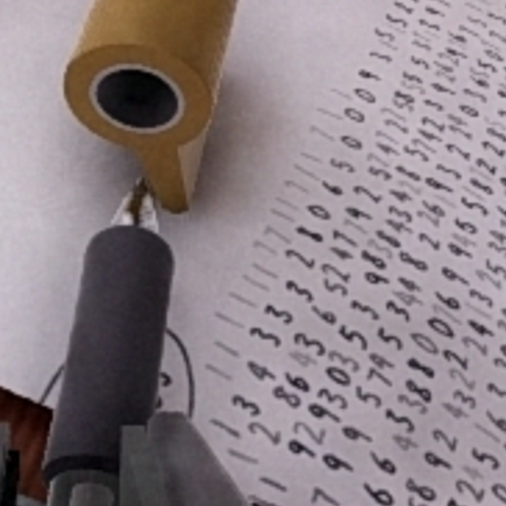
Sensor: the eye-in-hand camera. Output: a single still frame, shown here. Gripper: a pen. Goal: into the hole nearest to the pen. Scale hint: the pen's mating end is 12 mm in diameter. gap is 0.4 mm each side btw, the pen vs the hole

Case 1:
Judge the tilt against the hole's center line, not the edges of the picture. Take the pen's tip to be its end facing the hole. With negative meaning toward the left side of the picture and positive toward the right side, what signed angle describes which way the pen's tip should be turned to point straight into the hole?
+4°
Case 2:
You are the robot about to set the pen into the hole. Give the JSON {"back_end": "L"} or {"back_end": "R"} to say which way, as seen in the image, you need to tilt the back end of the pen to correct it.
{"back_end": "L"}
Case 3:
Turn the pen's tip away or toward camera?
toward
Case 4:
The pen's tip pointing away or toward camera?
away
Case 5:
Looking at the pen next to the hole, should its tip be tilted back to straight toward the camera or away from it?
Its tip should be tilted back toward the camera.
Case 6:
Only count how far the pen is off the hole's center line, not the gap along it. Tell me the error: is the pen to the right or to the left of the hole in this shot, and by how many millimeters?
To the right, 4 millimeters
